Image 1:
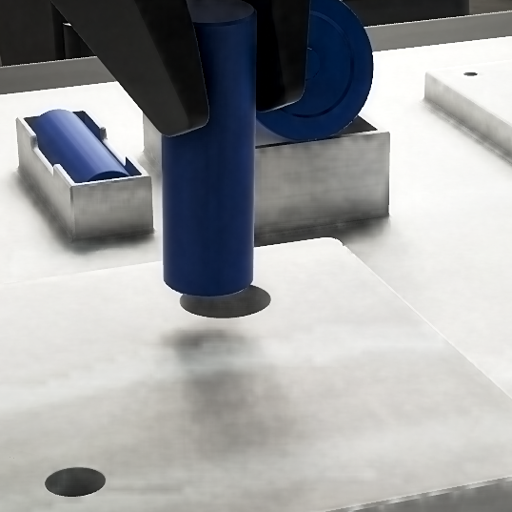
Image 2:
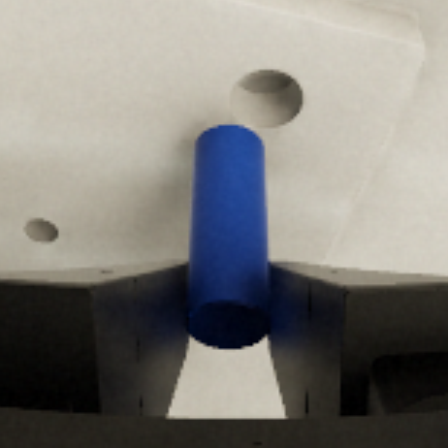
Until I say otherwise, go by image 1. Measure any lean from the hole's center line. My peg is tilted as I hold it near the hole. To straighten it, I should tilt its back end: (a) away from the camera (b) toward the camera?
a
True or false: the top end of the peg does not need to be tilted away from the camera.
False
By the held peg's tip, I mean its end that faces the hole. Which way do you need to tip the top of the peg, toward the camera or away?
away
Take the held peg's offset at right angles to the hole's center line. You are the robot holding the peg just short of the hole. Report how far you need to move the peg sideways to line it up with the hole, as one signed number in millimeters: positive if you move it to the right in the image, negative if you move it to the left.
+3.0 mm
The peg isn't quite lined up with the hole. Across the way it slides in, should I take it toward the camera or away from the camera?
away
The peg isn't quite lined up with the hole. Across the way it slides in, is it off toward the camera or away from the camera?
toward
